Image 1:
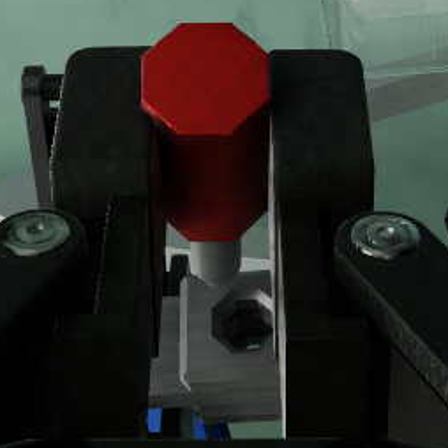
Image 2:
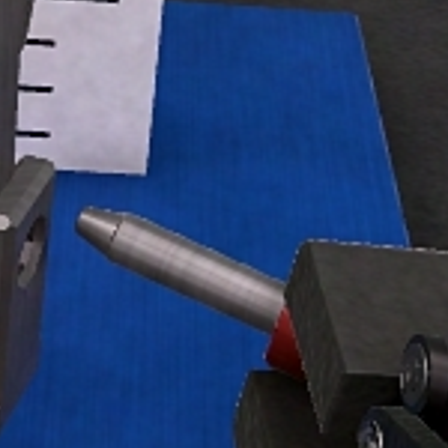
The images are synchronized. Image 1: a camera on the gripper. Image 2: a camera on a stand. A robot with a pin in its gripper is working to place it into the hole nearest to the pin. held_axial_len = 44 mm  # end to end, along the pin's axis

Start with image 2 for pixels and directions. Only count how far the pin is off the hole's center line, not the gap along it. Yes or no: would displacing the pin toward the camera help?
Yes

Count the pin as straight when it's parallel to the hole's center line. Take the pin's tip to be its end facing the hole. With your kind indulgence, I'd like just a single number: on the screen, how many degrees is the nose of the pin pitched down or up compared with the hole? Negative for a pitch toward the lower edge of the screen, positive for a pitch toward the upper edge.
+9°

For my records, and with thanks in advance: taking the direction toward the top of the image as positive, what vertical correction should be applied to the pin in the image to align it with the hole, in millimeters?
-4.1 mm

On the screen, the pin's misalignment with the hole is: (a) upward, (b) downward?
(a) upward
